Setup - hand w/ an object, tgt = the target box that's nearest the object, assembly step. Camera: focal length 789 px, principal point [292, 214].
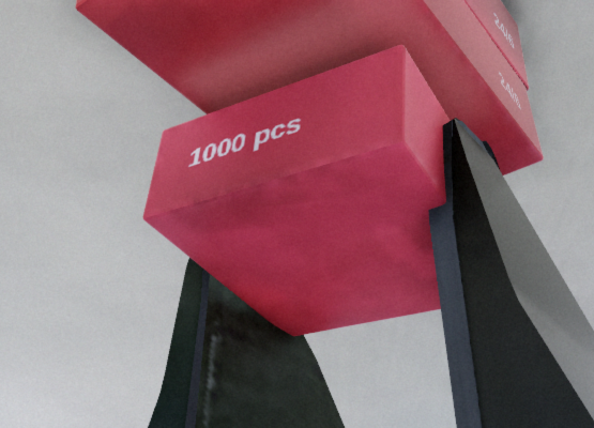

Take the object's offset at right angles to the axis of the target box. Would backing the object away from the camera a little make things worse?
Yes

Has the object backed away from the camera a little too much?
Yes

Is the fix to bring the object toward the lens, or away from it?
Toward the lens, 8.8 mm.

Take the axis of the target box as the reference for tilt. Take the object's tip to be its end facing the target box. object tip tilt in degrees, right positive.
5

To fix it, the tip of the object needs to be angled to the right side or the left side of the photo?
It needs to be angled to the left side.

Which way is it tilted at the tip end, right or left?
right

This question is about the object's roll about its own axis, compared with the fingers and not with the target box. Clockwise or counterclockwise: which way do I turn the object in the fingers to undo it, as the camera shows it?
counterclockwise

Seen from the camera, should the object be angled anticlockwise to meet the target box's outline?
Yes
